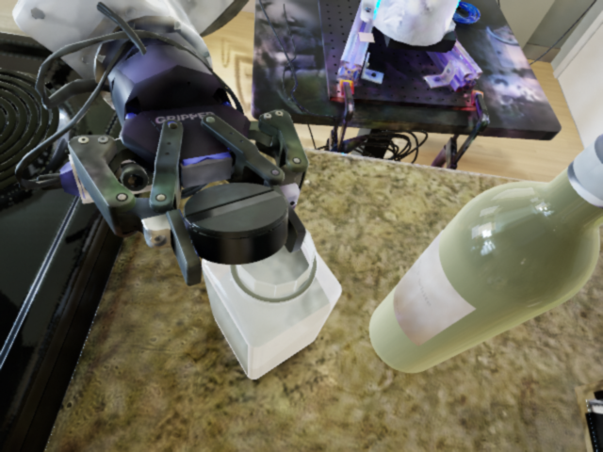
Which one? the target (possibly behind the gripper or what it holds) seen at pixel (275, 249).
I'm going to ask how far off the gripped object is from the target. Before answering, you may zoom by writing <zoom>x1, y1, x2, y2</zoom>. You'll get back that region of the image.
<zoom>110, 80, 370, 340</zoom>
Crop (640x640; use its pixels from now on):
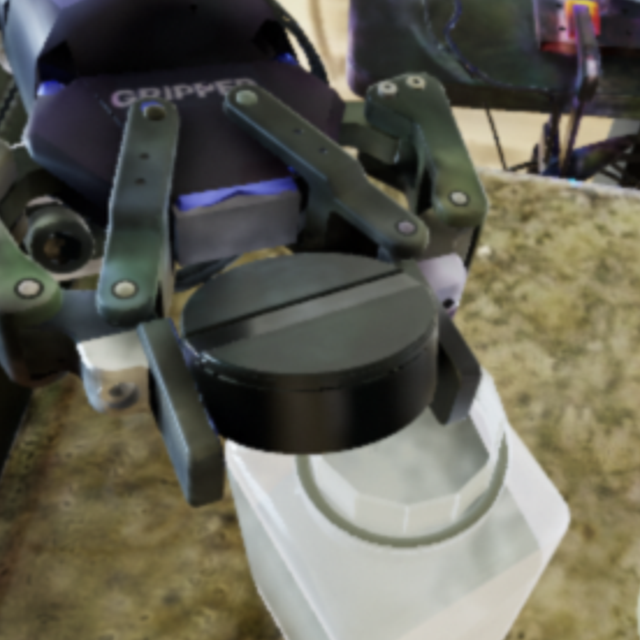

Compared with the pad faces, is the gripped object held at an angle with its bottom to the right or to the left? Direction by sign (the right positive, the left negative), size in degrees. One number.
0

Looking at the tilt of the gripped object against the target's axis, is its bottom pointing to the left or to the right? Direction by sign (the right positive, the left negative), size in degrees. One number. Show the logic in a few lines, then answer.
Bottom at (315, 381)
10 mm back along its center line: (312, 343)
If it were straight, that would be at (314, 359)
The difference has a component of 3.1 px to the left
At about 4.6 px/mm, that's 3.1 / 4.6 = 0.7 mm
Its rear end leans asin(0.7 / 10) = 4° that way, so its bottom points to the right
Answer: +4

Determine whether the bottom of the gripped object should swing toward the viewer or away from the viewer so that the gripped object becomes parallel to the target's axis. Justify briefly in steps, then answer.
If it were straight, the gripped object would be seen about 29° from end-on
It's seen about 57° from end-on
Its rear end leans 57 - 29 = 28° away from the viewer, so its bottom points toward the viewer
Answer: away

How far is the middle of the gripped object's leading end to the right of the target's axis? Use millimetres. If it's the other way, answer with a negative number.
-21.9

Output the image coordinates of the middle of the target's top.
(407, 416)

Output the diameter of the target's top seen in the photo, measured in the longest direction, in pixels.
199 px

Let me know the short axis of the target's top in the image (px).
175 px

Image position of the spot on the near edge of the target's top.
(405, 511)

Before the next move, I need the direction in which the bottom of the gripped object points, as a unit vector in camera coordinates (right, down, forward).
[-0.03, 0.85, 0.53]

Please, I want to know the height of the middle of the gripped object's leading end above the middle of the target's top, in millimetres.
15.9 mm

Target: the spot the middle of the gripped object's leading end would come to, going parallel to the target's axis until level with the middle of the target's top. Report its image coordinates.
(316, 413)

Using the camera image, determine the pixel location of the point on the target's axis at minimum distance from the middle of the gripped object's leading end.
(411, 384)
